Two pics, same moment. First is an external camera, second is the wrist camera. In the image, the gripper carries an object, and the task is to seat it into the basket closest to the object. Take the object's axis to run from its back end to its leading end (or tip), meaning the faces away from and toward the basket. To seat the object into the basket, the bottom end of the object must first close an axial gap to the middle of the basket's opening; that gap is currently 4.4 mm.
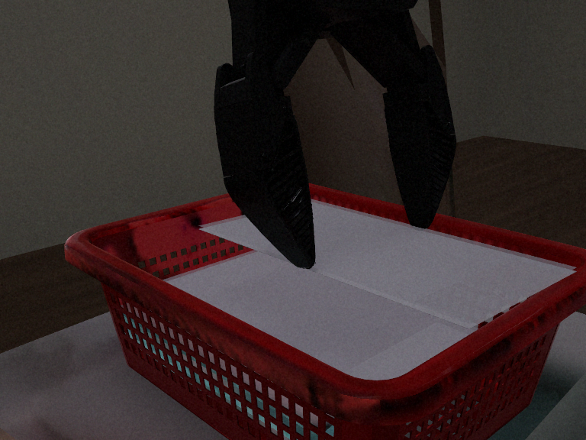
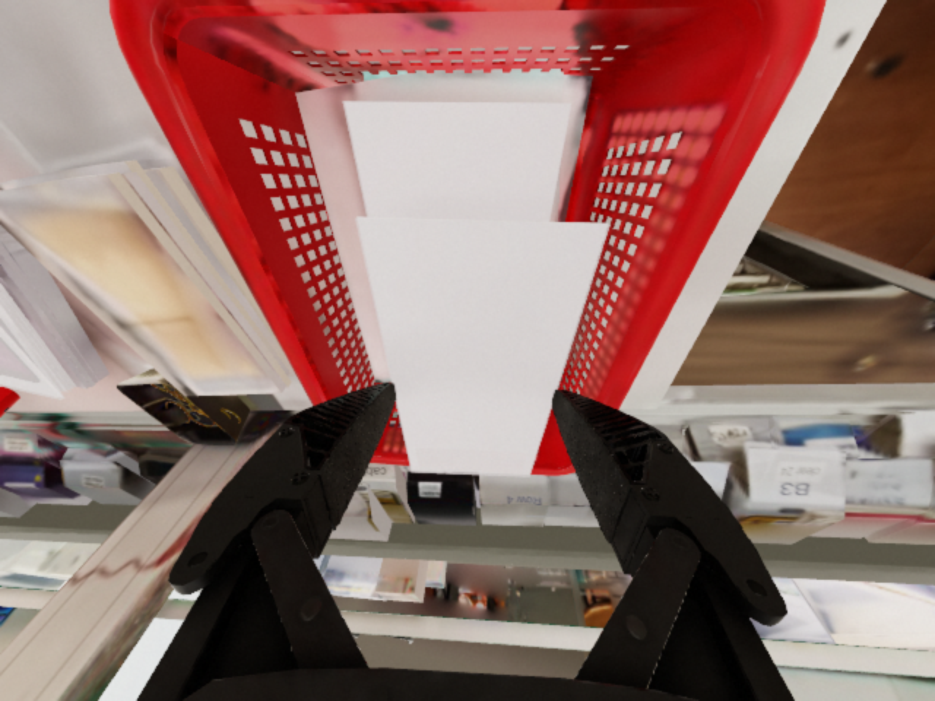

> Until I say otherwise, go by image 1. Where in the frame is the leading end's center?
(368, 248)

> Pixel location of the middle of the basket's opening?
(315, 248)

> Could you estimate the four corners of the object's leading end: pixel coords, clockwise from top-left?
(198, 229), (311, 202), (576, 271), (469, 329)

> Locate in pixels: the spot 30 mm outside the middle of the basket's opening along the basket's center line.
(315, 193)

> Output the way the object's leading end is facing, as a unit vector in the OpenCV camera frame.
[0.00, 0.96, 0.28]

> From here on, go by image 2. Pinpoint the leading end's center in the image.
(473, 391)

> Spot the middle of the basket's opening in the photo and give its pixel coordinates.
(454, 346)

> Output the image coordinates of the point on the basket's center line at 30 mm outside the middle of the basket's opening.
(447, 391)

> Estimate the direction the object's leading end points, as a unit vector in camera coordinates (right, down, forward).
[0.03, -0.62, 0.78]

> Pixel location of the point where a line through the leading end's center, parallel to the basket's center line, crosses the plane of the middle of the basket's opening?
(474, 385)

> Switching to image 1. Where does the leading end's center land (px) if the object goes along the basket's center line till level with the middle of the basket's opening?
(368, 256)

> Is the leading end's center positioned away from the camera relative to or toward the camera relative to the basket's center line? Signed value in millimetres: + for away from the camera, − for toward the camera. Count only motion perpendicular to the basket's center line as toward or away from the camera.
-10.6

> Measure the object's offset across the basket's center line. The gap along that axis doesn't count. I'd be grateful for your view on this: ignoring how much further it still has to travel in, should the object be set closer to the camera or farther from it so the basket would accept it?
farther

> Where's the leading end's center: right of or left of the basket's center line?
right

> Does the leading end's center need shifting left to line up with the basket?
yes

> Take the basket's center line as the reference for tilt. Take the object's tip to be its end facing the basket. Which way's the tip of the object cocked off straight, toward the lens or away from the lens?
Toward

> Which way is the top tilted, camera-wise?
Away from the camera.

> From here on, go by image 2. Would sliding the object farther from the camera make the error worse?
Yes

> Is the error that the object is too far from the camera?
Yes
